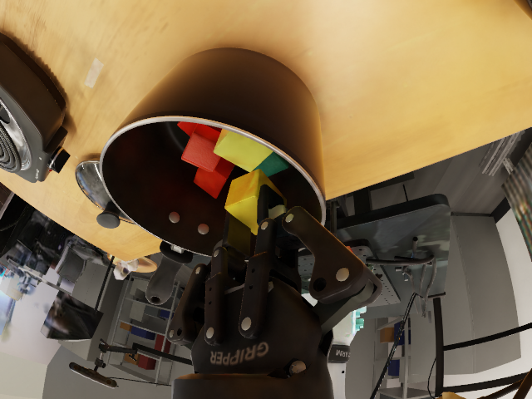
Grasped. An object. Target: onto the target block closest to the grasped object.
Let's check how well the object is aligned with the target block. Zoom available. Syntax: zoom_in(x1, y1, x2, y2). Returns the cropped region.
zoom_in(200, 110, 320, 230)
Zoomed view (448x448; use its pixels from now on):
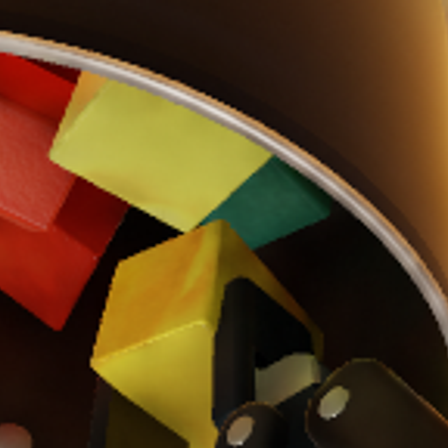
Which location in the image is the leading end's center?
(223, 298)
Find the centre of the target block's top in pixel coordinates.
(241, 201)
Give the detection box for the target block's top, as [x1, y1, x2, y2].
[149, 134, 332, 260]
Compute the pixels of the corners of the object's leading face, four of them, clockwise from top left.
(115, 261), (222, 213), (325, 333), (223, 369)
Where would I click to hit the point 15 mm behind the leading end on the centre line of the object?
(214, 350)
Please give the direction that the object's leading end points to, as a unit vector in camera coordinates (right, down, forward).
[0.10, -0.74, 0.66]
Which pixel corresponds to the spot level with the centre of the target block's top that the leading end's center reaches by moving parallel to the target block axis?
(242, 194)
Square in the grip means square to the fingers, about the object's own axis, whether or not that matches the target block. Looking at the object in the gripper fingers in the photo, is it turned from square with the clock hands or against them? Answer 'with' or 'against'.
with
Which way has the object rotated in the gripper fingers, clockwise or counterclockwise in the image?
Clockwise
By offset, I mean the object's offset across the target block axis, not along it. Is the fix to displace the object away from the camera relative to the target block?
Yes
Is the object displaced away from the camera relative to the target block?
No
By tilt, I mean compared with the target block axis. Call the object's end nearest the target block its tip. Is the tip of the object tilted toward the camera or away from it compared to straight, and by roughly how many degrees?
Away from the camera, 6°
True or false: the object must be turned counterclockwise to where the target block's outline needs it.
True
